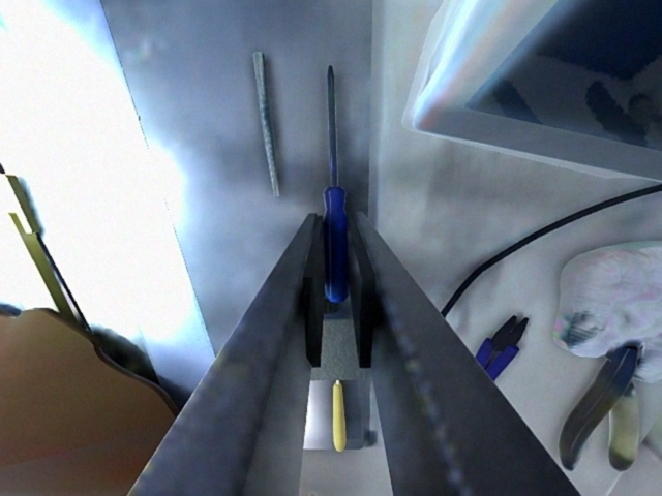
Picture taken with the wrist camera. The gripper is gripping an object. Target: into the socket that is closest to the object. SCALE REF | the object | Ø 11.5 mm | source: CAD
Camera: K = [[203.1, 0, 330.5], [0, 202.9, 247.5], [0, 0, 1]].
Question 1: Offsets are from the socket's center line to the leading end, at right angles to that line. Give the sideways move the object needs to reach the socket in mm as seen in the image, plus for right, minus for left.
-4.4 mm
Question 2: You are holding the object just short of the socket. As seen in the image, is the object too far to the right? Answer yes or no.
Yes
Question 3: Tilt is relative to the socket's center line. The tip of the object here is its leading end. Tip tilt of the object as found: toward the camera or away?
As found, the tip is tilted 10° toward the camera.
